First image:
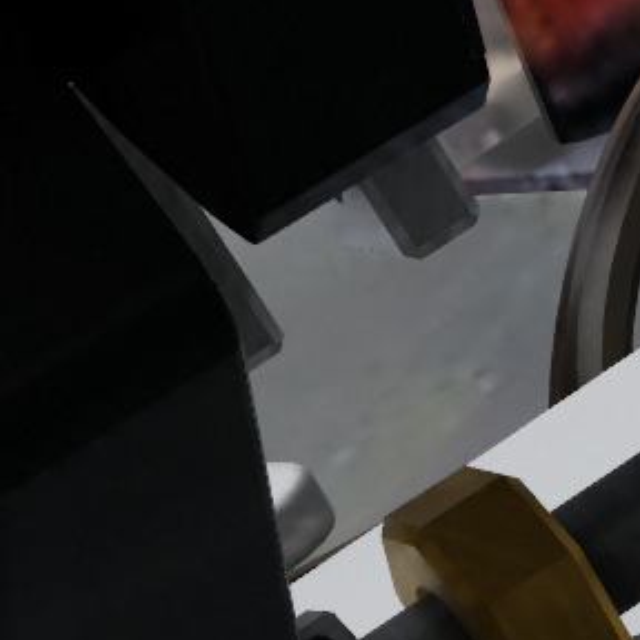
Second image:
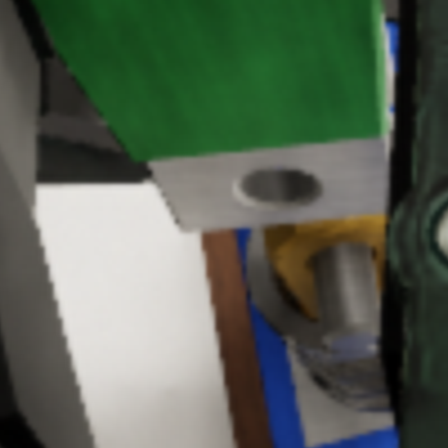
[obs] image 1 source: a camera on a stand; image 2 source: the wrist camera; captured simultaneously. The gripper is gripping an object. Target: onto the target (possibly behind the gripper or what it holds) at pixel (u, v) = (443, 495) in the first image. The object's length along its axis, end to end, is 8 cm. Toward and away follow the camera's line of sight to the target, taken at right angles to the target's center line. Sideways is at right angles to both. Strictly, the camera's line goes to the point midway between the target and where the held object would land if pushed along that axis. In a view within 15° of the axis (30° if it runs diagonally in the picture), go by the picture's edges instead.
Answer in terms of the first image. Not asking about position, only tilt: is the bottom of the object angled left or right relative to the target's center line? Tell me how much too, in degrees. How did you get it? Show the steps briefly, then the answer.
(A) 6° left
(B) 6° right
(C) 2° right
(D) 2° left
Bottom at (321, 297)
10 mm back along its center line: (232, 161)
If it were straight, that would be at (238, 159)
The difference has a component of 6.0 px left
At about 16.41 px/mm, that's 6.0 / 16.41 = 0.4 mm
Its top leans asin(0.4 / 10) = 2° that way, so its bottom points right
Answer: C
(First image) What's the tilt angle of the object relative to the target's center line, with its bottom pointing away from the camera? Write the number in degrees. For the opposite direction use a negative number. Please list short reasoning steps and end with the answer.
If it were straight, the object would be seen about 79° from end-on
It's seen about 84° from end-on
Its top leans 84 - 79 = 5° away from the camera, so its bottom points towards the camera
Answer: -5
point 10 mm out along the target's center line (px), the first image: (362, 360)
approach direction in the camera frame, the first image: [0.46, 0.83, 0.30]
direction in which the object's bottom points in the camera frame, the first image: [0.51, 0.83, 0.23]
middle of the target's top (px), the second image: (319, 204)
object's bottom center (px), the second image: (289, 151)
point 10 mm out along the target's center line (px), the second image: (301, 170)
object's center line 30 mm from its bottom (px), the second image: (239, 2)
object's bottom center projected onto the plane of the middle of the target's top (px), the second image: (317, 203)
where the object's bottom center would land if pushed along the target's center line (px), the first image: (441, 497)
